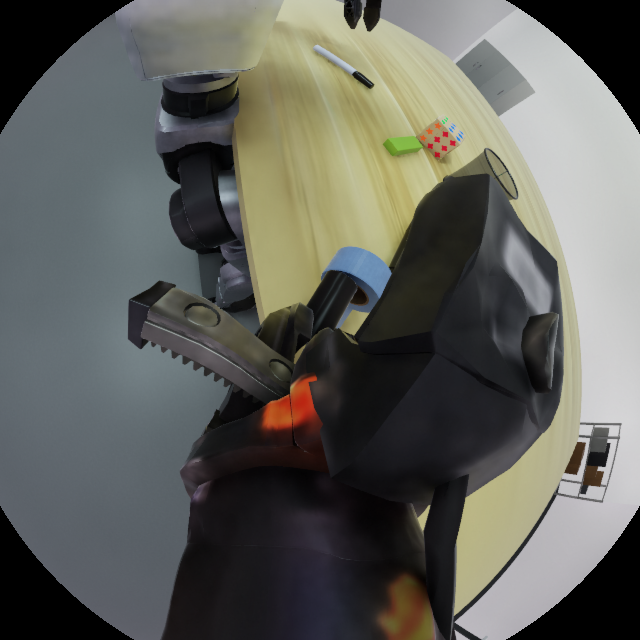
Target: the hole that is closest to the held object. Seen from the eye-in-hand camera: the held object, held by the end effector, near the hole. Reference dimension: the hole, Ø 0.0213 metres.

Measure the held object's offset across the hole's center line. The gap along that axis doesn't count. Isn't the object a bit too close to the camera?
Yes
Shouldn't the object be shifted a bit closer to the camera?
No
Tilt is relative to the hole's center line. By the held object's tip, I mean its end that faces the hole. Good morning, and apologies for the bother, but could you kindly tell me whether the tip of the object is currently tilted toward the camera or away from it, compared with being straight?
Toward
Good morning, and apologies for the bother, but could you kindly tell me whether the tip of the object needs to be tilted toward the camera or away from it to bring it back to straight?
Away
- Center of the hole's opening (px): (349, 292)
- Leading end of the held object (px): (342, 280)
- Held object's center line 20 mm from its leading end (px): (323, 312)
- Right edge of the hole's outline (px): (365, 302)
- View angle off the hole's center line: 62°
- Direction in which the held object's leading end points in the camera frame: [0.49, -0.84, 0.21]
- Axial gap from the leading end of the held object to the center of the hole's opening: 3 mm
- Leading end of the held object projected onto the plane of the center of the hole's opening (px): (344, 276)
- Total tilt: 7°
